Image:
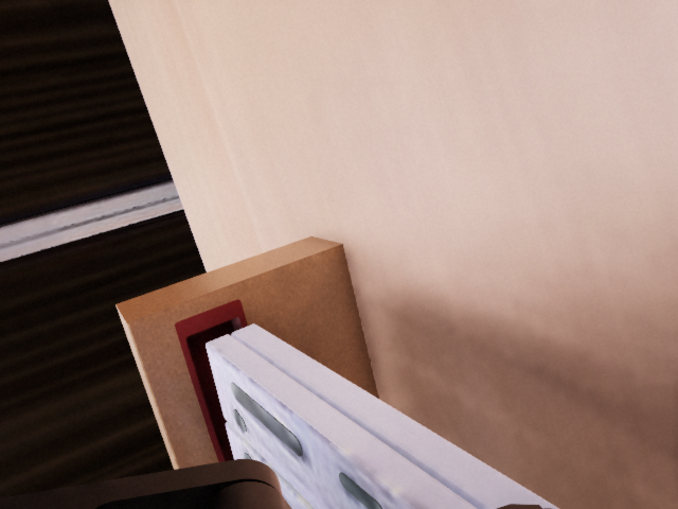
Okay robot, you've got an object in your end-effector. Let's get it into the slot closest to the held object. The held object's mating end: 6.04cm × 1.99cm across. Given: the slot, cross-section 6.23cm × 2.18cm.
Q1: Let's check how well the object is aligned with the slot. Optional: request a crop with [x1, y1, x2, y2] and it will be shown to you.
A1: [100, 159, 450, 509]
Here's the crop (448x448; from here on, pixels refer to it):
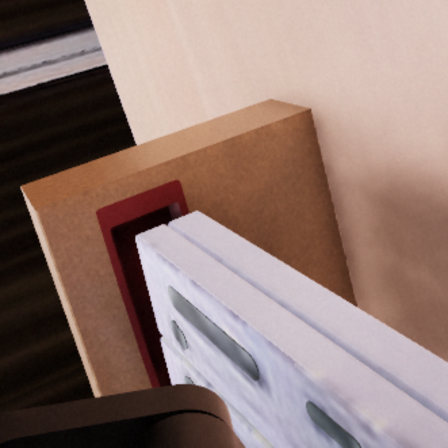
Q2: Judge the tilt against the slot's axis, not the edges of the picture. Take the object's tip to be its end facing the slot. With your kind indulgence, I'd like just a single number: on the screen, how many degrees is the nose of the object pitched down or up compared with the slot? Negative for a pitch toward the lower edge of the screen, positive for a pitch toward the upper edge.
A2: +3°
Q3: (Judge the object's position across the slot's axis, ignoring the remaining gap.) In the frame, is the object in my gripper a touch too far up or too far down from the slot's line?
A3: up
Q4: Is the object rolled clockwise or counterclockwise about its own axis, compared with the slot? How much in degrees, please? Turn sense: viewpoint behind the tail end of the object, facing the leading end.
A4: 2° clockwise
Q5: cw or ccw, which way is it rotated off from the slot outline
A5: cw
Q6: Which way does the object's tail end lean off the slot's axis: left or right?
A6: right
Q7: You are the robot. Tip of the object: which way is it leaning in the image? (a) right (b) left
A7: b
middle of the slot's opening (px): [172, 307]
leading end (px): [187, 315]
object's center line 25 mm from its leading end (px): [229, 352]
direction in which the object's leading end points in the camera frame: [-0.56, -0.17, 0.81]
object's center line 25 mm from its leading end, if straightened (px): [219, 350]
